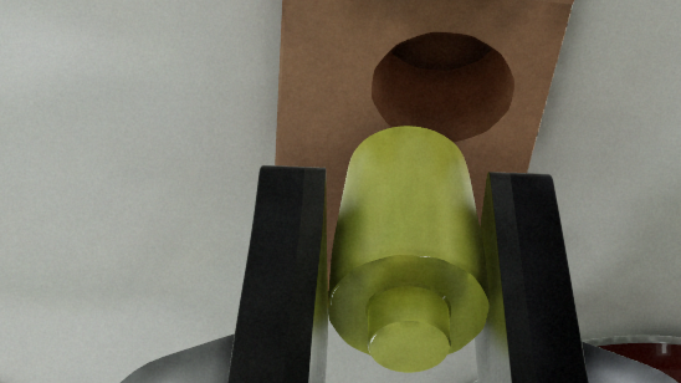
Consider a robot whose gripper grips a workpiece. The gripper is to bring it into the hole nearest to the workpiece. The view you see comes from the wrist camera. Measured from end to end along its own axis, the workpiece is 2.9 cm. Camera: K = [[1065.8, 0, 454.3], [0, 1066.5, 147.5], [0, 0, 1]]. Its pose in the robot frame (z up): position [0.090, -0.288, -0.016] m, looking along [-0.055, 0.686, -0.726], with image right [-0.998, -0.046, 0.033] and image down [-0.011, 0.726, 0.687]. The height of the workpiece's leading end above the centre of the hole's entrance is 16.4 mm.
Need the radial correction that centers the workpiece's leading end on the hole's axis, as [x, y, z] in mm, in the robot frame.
[-4.9, 0.2, 0.0]
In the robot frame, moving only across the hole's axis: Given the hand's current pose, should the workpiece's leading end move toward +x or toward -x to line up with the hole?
-x
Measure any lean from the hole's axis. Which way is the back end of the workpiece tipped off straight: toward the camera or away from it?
The back end is tipped toward the camera.
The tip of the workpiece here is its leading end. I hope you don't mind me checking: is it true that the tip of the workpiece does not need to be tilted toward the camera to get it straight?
No
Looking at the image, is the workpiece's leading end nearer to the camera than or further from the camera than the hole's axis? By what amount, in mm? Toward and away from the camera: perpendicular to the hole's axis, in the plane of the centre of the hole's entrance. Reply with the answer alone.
0.4 mm nearer
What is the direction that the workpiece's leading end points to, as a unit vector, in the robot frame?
[0.00, 0.06, -1.00]
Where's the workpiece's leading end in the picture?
(407, 170)
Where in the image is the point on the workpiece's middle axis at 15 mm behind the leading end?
(408, 254)
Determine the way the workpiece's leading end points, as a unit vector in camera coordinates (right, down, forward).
[-0.04, -0.64, 0.77]
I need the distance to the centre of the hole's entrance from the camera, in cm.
14.9 cm
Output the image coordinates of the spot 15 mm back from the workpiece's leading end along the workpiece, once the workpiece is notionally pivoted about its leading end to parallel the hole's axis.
(407, 260)
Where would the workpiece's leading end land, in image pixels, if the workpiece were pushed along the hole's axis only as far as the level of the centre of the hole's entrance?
(407, 88)
